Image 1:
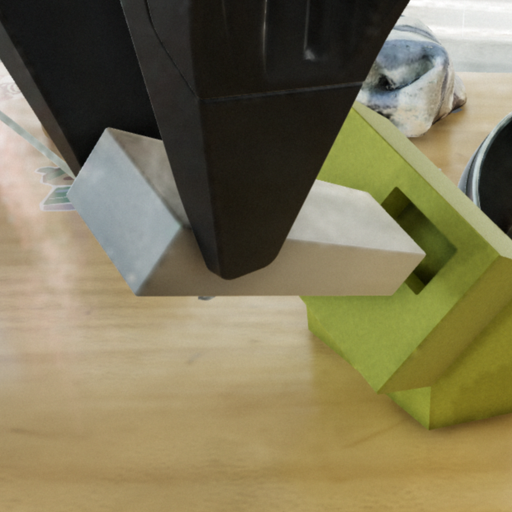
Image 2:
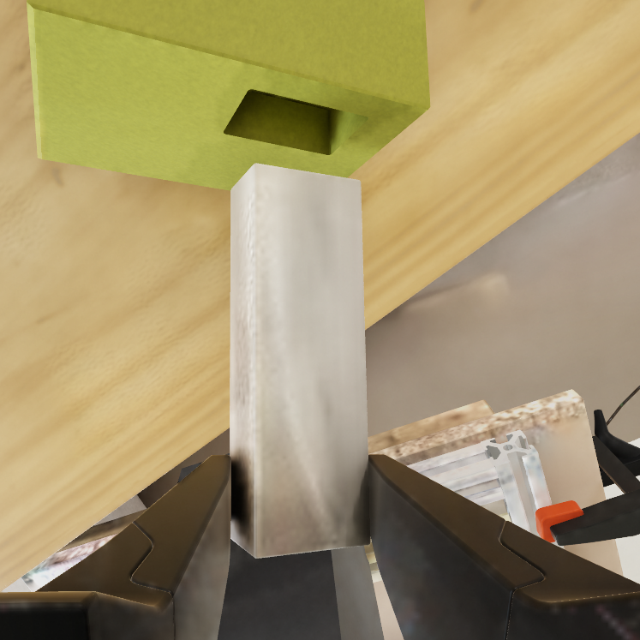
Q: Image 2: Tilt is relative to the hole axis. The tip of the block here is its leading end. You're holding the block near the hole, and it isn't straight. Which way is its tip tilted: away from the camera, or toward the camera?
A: toward
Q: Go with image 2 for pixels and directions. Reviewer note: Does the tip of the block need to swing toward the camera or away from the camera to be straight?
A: The tip needs to swing 3° away from the camera.
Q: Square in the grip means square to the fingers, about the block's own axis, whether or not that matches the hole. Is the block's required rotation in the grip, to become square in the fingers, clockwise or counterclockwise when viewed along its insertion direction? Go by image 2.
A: Counterclockwise
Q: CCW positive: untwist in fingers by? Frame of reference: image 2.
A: +20°
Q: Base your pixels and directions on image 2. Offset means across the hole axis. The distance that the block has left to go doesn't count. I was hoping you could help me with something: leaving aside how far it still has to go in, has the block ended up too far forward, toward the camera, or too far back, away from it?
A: back
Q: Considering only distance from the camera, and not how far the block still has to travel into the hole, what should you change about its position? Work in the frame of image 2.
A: Move it closer to the camera
